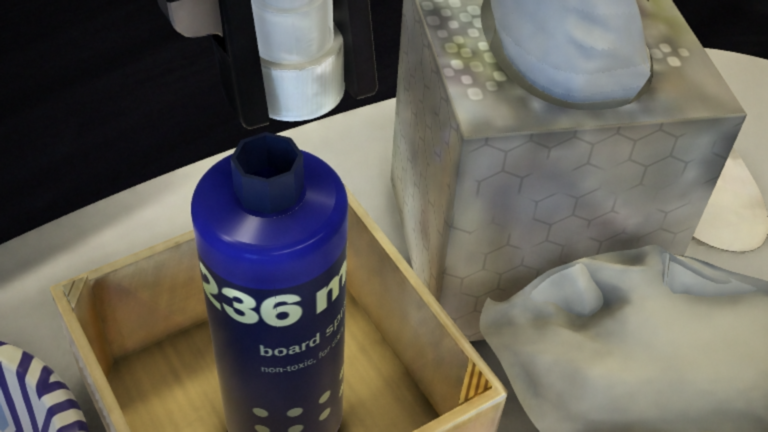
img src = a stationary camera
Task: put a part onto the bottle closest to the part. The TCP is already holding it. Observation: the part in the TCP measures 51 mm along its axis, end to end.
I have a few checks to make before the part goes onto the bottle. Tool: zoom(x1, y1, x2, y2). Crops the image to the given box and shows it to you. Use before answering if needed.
zoom(170, 0, 460, 290)
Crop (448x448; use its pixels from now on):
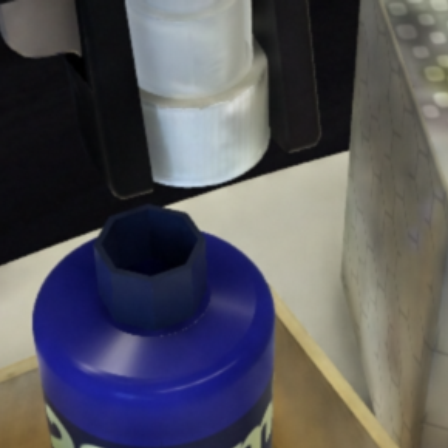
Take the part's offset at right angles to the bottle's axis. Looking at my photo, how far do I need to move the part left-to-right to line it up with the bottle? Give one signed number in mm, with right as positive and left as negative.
-9.0 mm
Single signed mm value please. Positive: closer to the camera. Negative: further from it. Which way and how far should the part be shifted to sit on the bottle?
-7.8
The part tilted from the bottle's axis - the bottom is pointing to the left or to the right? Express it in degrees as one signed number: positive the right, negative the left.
+1
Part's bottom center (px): (192, 135)
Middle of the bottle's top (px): (149, 241)
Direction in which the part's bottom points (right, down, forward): [-0.02, 0.67, 0.74]
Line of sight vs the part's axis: 50°
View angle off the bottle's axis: 46°
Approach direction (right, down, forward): [-0.05, 0.67, 0.74]
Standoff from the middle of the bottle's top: 0.0334 m
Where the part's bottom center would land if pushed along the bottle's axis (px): (196, 267)
